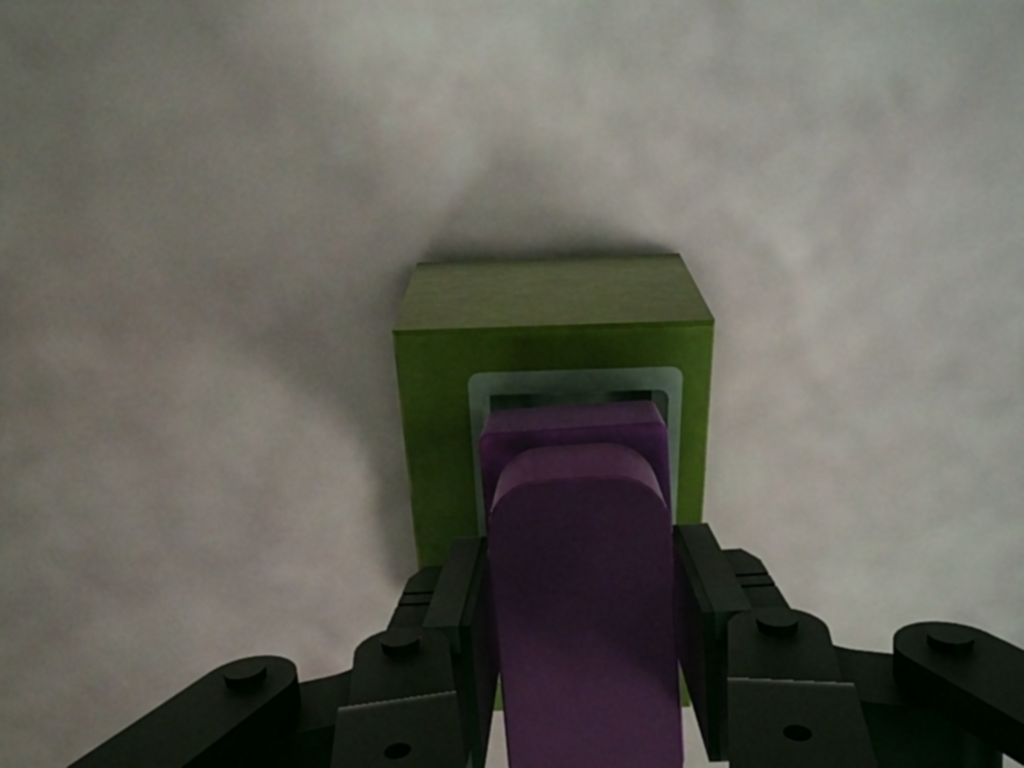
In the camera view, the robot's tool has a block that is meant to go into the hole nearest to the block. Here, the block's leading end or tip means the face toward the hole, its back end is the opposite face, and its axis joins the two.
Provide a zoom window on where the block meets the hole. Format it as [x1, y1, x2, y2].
[310, 168, 910, 768]
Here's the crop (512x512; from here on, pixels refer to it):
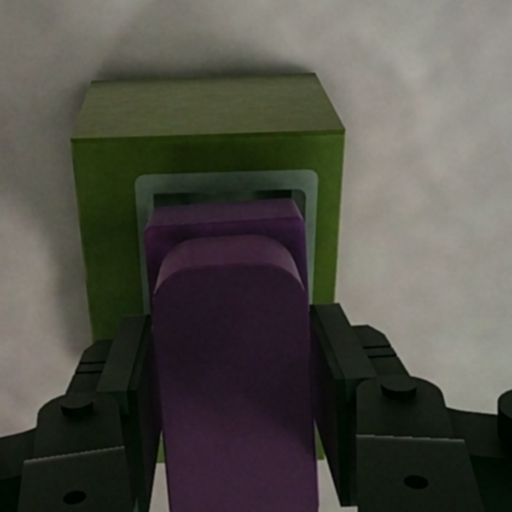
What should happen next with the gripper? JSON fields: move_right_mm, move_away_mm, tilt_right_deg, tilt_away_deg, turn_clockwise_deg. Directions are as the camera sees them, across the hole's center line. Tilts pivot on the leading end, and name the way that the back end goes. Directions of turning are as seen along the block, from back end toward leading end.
{"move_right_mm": -0.6, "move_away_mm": 2.1, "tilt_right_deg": 1, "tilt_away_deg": 15, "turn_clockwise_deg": 3}
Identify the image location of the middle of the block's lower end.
(232, 340)
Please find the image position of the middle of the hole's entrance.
(227, 317)
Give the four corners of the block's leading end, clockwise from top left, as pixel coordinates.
(150, 207), (295, 197), (309, 465), (174, 471)
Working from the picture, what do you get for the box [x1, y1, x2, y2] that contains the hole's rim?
[146, 188, 306, 425]
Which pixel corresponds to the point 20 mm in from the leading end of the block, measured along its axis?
(234, 380)
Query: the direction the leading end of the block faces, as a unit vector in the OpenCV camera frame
[0.06, -0.19, 0.98]
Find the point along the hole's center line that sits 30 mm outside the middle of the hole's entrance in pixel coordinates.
(235, 406)
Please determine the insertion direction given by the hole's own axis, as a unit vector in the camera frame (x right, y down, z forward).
[0.01, -0.43, 0.90]
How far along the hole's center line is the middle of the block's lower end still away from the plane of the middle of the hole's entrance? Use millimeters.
11 mm
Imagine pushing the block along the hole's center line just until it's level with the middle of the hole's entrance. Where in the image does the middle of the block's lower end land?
(229, 309)
